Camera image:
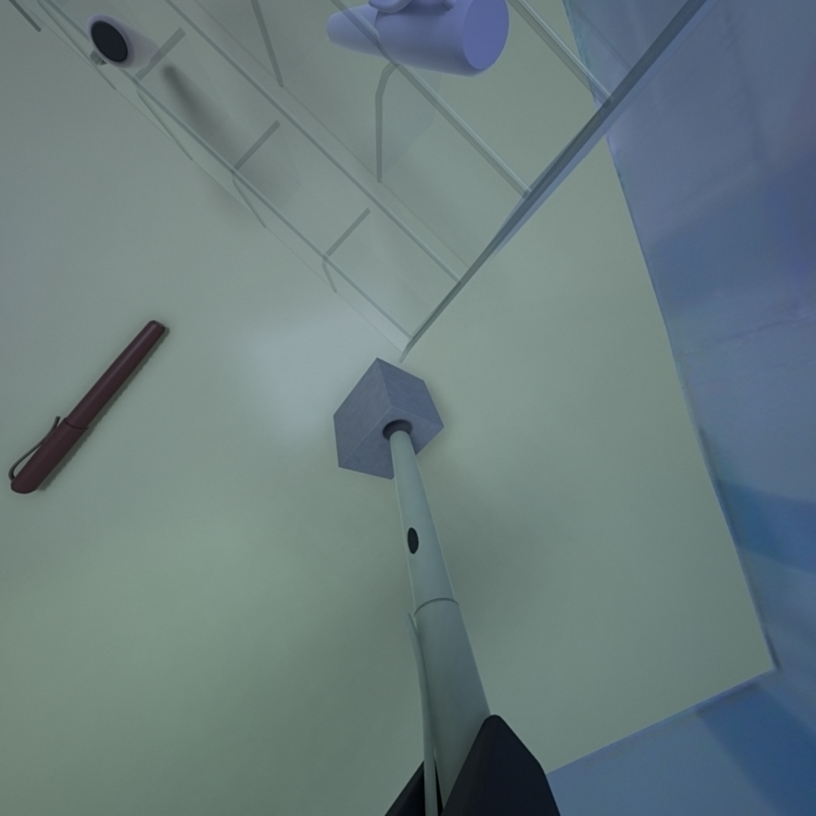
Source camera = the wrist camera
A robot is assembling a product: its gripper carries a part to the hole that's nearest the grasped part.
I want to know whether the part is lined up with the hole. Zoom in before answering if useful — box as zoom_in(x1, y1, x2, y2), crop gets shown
zoom_in(330, 370, 450, 490)
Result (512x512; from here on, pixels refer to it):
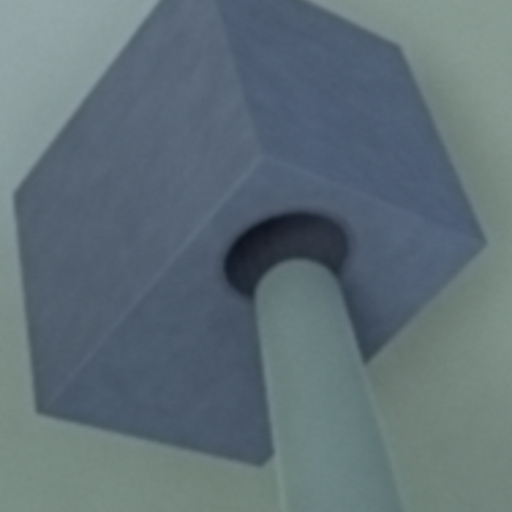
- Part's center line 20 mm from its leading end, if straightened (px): (335,419)
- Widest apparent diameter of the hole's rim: 129 px
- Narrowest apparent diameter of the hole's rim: 85 px
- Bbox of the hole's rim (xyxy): [223, 211, 349, 301]
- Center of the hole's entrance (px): (286,257)
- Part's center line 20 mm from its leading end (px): (318,394)
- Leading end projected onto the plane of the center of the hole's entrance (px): (290,268)
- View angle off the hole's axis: 49°
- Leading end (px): (295,285)
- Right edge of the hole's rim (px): (348,239)
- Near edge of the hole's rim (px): (274,215)
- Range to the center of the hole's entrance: 16.4 cm
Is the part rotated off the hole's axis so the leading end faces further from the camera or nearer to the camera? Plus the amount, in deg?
13° further
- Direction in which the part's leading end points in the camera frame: [-0.15, -0.51, 0.85]
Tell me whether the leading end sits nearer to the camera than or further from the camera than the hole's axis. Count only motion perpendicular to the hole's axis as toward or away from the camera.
Further
